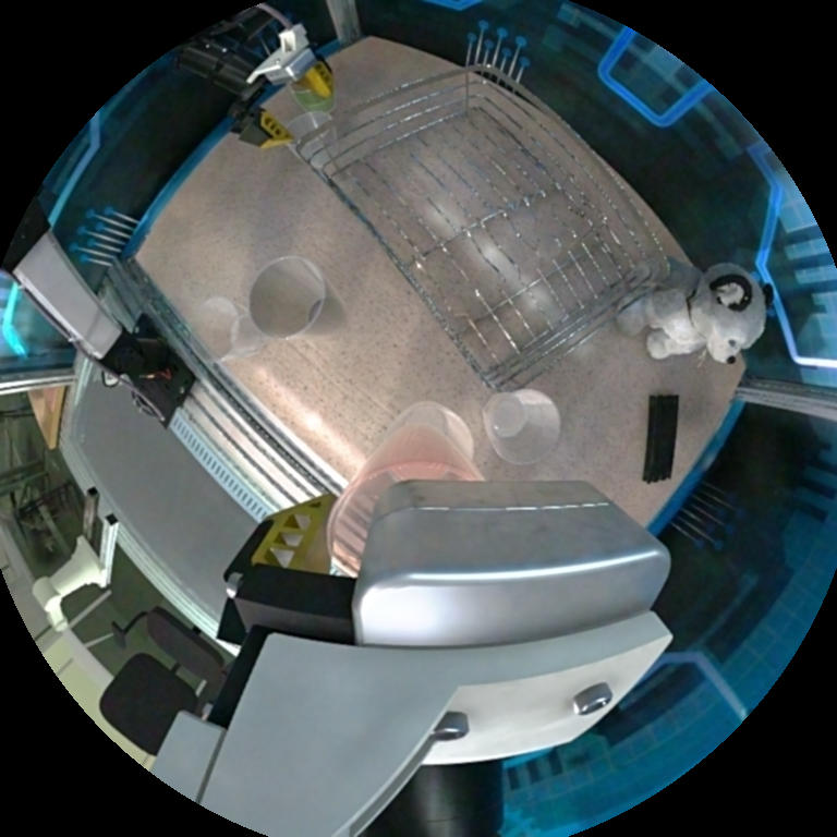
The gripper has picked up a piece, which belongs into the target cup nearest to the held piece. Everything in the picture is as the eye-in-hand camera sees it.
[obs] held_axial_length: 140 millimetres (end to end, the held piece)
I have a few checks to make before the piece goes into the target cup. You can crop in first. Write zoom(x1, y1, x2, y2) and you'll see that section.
zoom(310, 370, 510, 570)
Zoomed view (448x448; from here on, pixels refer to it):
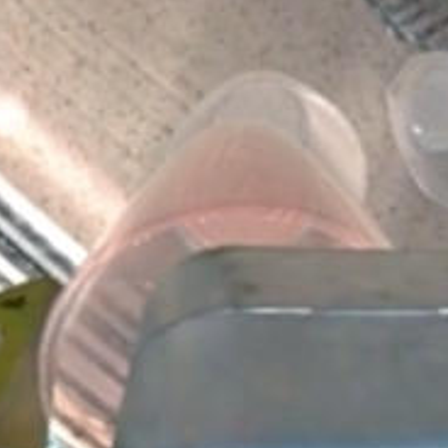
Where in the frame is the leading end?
(242, 192)
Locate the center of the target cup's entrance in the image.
(265, 182)
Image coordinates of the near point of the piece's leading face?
(241, 119)
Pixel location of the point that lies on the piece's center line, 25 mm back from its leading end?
(242, 214)
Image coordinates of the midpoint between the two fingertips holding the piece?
(245, 303)
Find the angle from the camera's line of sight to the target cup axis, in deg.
15.7
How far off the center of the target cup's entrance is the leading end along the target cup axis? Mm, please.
Can't tell exactly from this far: roughly 0 to 20 mm. A closer look would settle it.
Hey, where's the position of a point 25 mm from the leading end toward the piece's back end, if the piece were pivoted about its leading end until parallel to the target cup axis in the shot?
(241, 212)
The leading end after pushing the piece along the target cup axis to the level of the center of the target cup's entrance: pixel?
(243, 186)
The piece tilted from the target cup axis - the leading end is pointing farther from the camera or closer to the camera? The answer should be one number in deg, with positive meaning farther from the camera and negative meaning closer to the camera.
-0.9
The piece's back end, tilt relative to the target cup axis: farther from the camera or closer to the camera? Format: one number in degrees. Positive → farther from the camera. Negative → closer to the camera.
0.9
